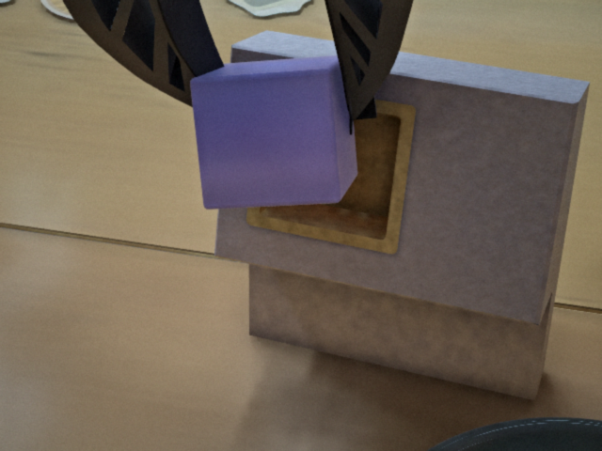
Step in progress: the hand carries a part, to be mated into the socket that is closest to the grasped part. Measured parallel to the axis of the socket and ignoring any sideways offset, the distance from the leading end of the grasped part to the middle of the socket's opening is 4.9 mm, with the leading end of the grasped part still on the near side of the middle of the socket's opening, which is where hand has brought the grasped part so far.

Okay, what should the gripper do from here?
Swing the part's tail end 8° left and 3° toward the bottom of the picture, pivoting on its leading end. Turn it 12° clockwise, as seen from its tail end. Shift the part 8 mm right and 12 mm toward the bottom of the picture. Then guide it straight in.

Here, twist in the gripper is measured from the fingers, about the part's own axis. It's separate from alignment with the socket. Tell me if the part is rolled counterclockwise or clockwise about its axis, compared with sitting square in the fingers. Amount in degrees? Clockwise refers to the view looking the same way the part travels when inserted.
1° clockwise
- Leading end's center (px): [289, 119]
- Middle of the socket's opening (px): [328, 167]
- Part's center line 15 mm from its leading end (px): [277, 130]
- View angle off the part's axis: 14°
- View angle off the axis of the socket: 22°
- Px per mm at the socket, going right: 4.1
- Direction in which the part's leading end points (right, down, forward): [0.18, -0.24, 0.96]
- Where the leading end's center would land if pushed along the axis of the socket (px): [296, 115]
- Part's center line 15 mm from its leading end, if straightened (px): [268, 134]
